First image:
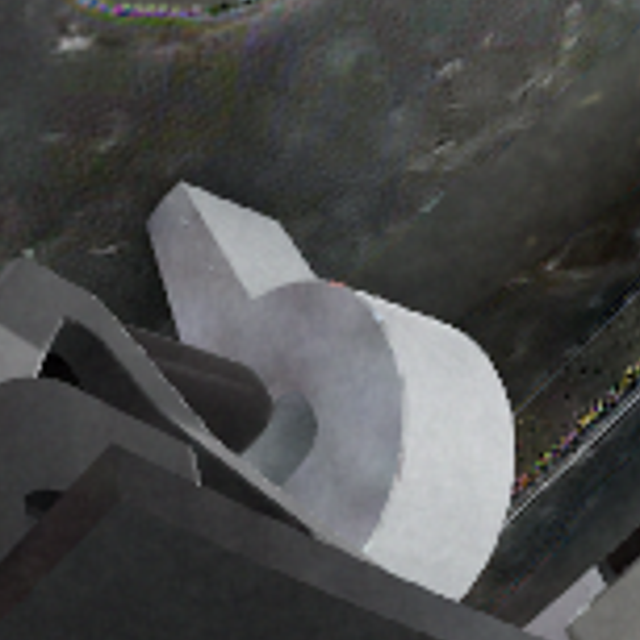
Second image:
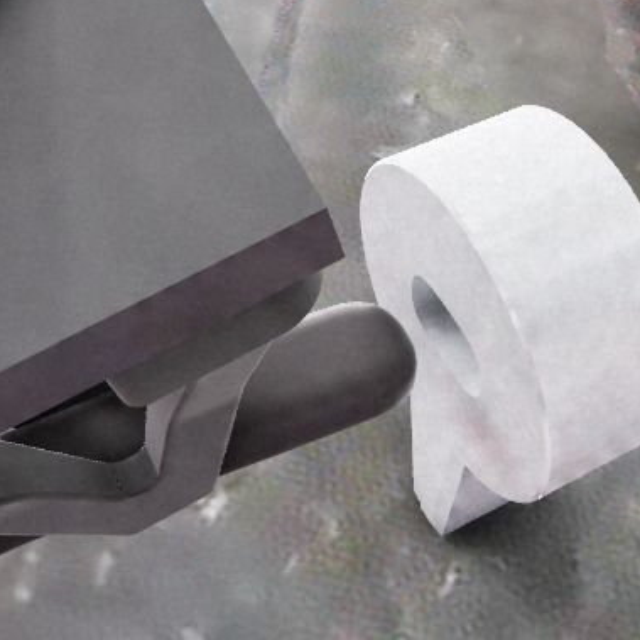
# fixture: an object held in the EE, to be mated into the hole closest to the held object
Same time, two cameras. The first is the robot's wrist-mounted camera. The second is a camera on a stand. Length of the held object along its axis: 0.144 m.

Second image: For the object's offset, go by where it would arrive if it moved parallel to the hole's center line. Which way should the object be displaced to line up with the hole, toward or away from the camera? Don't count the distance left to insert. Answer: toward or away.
toward

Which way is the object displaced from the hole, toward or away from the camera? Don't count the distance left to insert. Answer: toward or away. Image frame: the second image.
away

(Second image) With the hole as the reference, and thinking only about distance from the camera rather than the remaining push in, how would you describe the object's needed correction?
Closer to the camera

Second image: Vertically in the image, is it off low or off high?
High

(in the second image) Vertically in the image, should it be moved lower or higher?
Lower

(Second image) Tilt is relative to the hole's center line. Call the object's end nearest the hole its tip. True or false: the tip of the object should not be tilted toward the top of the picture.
False

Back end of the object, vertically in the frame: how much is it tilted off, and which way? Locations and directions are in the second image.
3°, up
